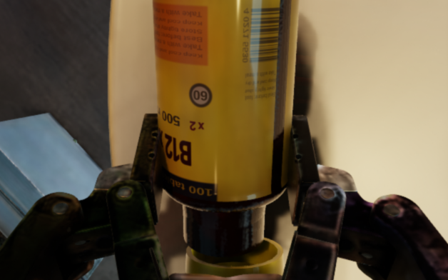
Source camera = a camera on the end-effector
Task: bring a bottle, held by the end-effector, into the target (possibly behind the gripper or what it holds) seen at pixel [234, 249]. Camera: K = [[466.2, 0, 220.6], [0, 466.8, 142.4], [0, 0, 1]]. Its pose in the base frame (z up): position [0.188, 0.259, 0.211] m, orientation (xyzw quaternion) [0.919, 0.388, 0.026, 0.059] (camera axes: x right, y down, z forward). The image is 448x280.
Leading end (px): (223, 234)
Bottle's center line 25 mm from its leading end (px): (224, 178)
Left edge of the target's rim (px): (191, 249)
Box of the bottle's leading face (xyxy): [183, 214, 263, 257]
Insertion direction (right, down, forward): [0.01, 0.99, 0.13]
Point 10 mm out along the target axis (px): (234, 225)
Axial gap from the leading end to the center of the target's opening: 7 mm
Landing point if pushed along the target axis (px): (223, 250)

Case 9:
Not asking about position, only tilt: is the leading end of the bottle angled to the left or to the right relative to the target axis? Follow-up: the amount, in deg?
Left, 1°

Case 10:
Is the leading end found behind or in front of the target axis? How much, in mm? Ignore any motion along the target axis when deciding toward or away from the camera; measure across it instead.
In front, 1 mm

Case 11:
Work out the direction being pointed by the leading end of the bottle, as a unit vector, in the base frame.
[0.69, -0.68, -0.23]

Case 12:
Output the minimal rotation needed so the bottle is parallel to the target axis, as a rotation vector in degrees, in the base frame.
[-9, -10, 1]

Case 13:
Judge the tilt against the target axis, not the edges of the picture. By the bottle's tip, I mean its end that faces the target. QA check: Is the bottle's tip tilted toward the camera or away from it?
The tip is tilted 13° away from the camera.

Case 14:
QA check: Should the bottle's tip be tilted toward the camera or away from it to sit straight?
The tip should be tilted 13° toward the camera.
